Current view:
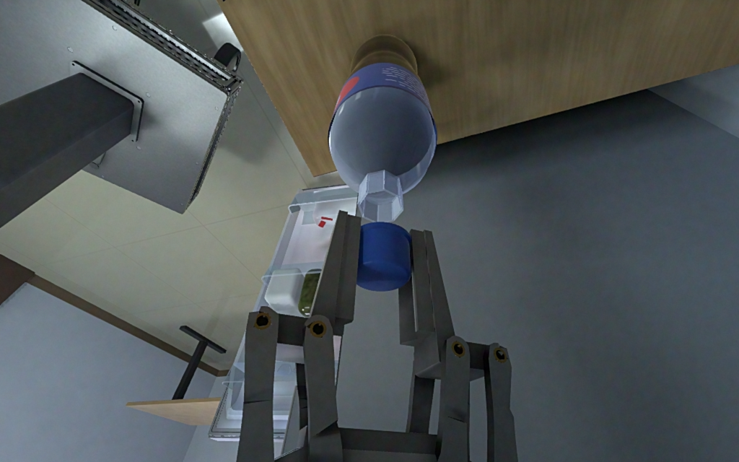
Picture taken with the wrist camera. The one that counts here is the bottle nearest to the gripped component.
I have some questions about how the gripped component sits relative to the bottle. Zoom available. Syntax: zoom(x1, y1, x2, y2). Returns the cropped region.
zoom(310, 150, 470, 310)
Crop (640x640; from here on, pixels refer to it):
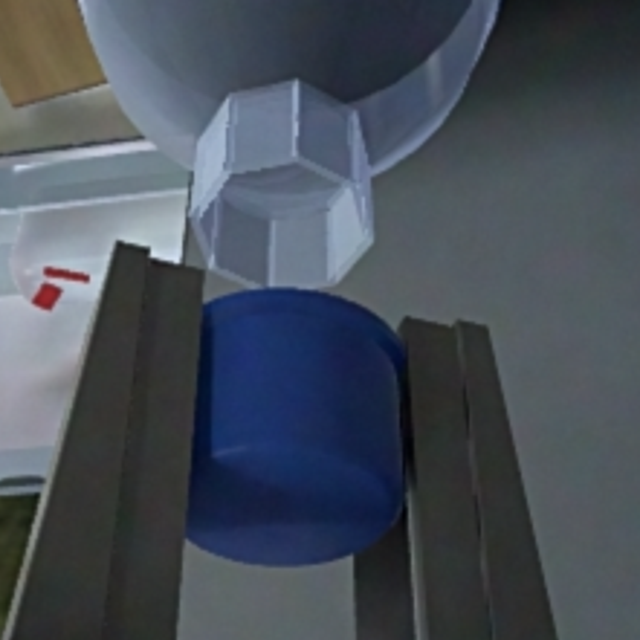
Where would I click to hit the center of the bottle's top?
(282, 230)
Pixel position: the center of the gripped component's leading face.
(281, 368)
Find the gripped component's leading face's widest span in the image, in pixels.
248 px
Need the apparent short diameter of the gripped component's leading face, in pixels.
149 px
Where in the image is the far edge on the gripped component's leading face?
(280, 437)
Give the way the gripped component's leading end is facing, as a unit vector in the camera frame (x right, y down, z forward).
[0.04, -0.78, 0.63]
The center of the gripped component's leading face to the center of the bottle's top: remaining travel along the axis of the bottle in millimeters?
25 mm
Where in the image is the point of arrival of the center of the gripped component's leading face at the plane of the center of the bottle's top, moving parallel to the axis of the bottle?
(284, 249)
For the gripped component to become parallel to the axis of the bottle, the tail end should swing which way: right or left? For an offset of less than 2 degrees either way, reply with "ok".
ok
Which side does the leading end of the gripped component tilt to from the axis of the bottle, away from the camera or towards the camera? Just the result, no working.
Towards
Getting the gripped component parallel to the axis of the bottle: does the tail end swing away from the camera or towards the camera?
Towards
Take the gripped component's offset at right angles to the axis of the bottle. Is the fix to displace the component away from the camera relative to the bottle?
No
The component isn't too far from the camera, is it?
Yes, it is.
